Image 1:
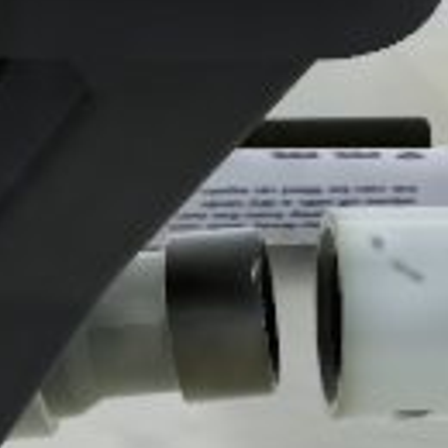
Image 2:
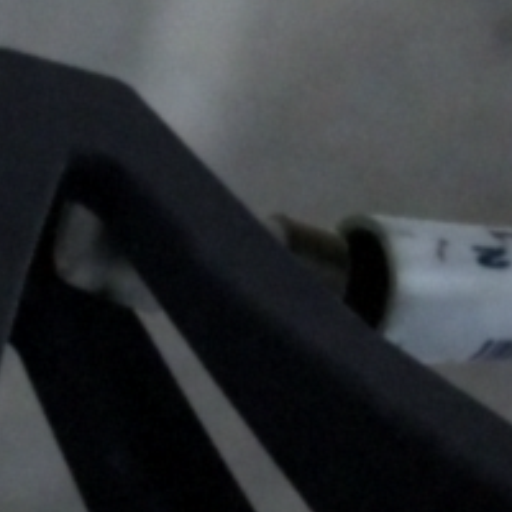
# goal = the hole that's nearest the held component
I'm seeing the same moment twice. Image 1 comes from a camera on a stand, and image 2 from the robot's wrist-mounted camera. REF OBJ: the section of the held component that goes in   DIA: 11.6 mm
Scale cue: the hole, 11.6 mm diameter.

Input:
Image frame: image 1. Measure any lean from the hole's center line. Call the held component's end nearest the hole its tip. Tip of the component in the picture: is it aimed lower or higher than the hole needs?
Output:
higher
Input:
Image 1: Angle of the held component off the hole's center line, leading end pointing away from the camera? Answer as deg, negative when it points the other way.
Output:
-11
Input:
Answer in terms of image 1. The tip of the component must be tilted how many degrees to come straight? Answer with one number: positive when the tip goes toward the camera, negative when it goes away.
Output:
-11°
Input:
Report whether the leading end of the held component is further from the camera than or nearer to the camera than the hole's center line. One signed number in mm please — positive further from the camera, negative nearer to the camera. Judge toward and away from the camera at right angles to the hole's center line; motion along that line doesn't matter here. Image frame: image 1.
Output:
0
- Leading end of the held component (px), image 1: (270, 311)
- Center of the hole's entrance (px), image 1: (328, 315)
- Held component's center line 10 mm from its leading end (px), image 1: (122, 326)
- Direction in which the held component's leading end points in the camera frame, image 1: [0.99, -0.10, 0.02]
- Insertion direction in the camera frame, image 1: [0.98, -0.03, 0.21]
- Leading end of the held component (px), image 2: (318, 288)
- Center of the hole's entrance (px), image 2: (351, 286)
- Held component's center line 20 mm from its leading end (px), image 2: (127, 226)
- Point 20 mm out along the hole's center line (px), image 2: (165, 269)
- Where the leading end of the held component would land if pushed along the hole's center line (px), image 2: (353, 290)
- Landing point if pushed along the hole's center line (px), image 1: (329, 310)
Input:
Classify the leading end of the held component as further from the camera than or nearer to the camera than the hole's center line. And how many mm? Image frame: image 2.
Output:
0 mm
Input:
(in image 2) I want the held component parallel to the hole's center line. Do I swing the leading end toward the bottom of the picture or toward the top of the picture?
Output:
Up
